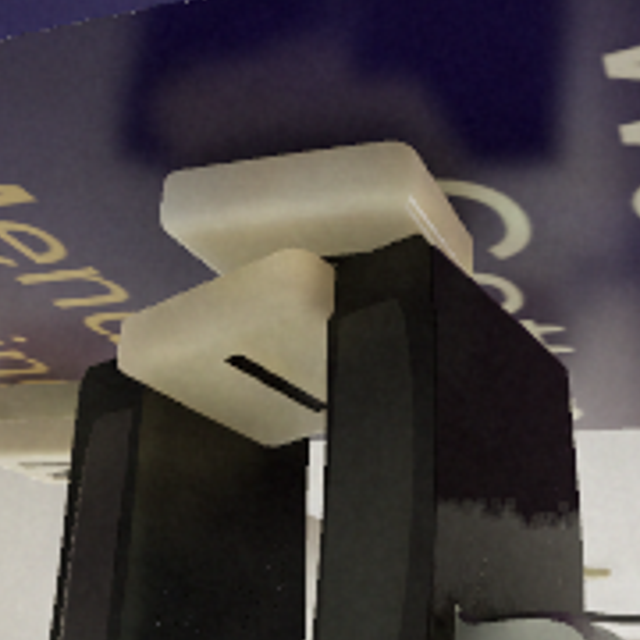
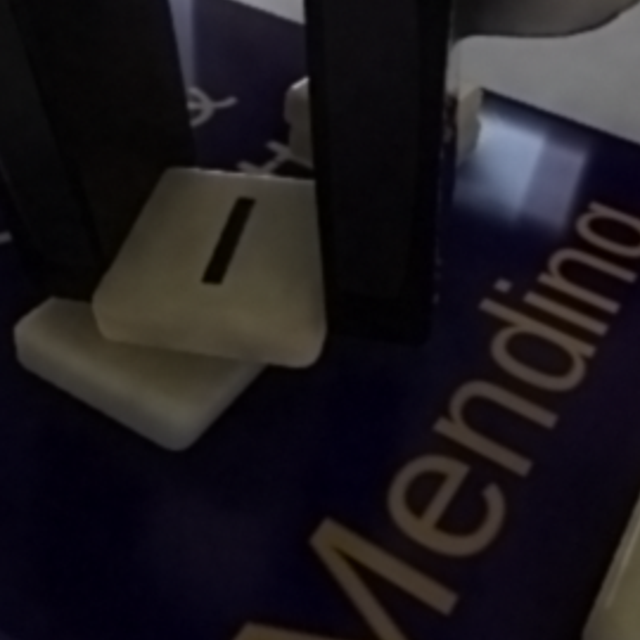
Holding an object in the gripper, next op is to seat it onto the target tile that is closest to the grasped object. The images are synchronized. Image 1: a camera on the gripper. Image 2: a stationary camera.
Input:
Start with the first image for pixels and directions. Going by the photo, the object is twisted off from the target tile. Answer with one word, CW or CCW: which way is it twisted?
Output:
CCW

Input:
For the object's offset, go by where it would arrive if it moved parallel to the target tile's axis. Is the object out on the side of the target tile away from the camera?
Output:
Yes

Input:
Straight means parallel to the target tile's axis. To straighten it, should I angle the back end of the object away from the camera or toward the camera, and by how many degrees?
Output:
Away from the camera, 11 degrees

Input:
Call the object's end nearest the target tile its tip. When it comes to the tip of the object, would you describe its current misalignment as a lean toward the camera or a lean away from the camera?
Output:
Away

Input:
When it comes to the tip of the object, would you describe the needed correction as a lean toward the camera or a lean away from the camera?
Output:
Toward

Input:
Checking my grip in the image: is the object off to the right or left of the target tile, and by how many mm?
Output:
Left, 3 mm

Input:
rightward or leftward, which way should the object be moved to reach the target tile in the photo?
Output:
rightward

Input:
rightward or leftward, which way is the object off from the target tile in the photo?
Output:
leftward
